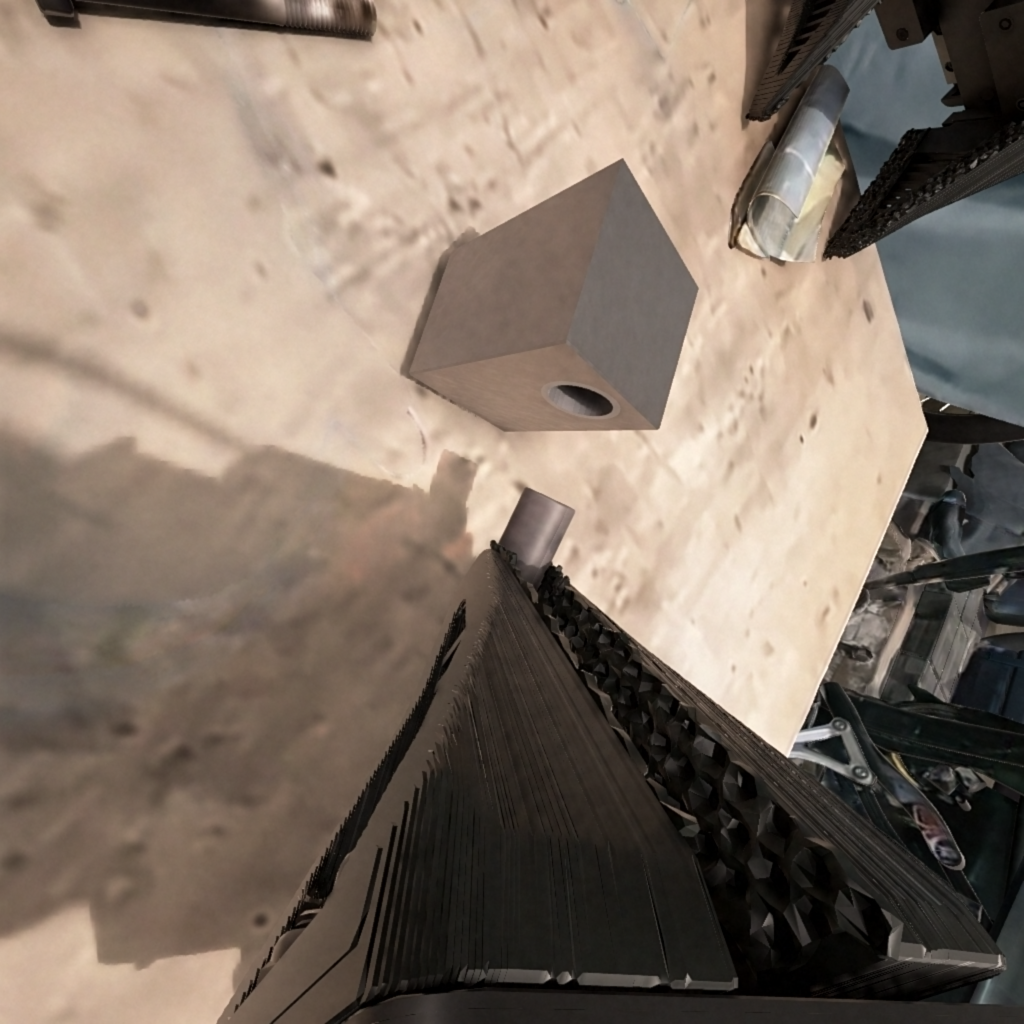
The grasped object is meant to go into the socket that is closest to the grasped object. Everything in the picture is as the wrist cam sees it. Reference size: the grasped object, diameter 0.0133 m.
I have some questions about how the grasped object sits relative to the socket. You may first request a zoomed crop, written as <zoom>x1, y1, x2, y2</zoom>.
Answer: <zoom>390, 230, 720, 560</zoom>
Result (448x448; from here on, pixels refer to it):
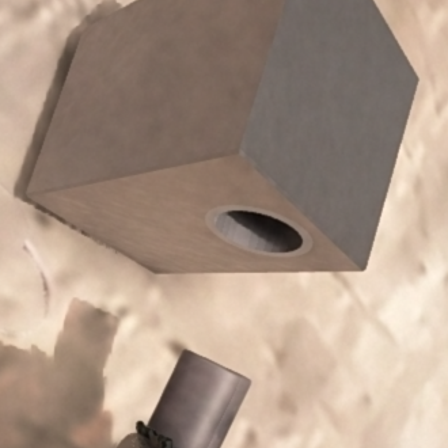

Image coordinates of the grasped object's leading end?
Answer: (218, 364)

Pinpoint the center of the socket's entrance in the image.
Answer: (257, 232)

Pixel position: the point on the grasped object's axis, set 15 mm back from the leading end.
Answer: (181, 441)

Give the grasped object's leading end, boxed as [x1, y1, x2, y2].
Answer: [183, 347, 253, 380]

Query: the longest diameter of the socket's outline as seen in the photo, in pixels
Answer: 91 px

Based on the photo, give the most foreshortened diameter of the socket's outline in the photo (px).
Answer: 36 px

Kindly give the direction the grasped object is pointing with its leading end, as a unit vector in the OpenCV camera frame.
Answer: [0.43, -0.90, -0.05]

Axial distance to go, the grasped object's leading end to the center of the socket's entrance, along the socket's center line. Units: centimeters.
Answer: 2.47 cm

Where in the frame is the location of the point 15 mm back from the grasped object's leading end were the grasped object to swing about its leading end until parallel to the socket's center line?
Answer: (193, 446)

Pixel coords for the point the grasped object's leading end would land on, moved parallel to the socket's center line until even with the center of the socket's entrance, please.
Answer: (257, 233)

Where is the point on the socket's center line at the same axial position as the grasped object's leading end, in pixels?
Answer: (218, 363)

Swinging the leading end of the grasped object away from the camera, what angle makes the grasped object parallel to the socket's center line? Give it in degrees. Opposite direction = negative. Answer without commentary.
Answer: 9

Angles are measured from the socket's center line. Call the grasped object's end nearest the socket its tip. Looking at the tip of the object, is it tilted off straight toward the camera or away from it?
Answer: Toward

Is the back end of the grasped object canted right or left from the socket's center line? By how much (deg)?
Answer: Left, 9°

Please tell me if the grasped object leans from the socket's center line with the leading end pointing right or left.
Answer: Right
